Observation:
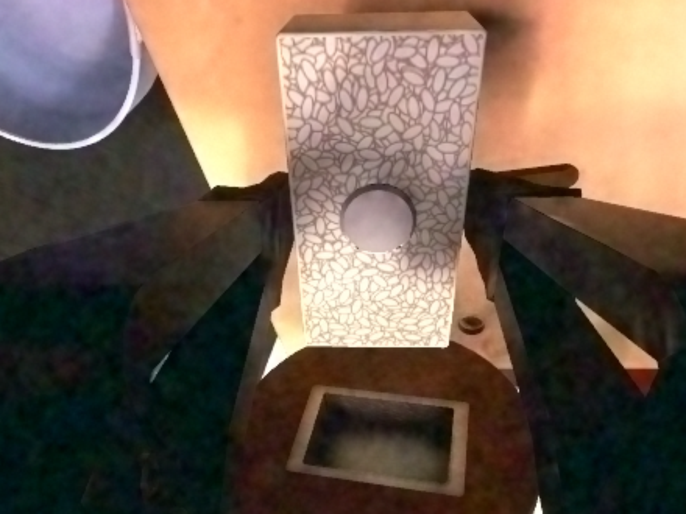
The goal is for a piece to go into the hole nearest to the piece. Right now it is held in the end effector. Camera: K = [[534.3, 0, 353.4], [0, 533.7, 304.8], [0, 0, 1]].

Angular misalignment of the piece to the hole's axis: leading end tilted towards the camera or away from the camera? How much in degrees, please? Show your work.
If it were straight, the piece would be seen about 46° from end-on
It's seen about 53° from end-on
Its tail end leans 53 - 46 = 7° away from the camera, so its leading end points towards the camera
Final answer: Towards, 7 degrees

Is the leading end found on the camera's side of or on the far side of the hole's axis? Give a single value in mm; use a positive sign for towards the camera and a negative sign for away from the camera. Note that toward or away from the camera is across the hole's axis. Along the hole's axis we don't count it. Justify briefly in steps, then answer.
Leading end at (376, 320), hole at (380, 435)
Gap along the axis ≈ 21.9 mm
Pushed straight in, it lands at (379, 375)
Its miss has a component of 59.4 px away from the camera
Scale that way ≈ 2.93 px/mm
Offset = 59.4 / 2.93 = 20.3 mm
Final answer: -20.3

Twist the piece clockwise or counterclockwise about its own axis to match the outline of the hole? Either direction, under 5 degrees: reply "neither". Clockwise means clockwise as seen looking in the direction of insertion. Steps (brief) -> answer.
Across its leading end, its midline runs from (308, 320) to (444, 321)
Matched to the hole, that would run from (310, 313) to (444, 328)
So it's rolled about 10° counterclockwise
Final answer: Clockwise

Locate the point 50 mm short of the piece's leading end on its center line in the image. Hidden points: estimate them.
(378, 129)

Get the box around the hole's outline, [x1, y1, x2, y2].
[301, 392, 454, 485]

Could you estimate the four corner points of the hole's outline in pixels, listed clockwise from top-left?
(323, 392), (454, 407), (447, 485), (301, 463)
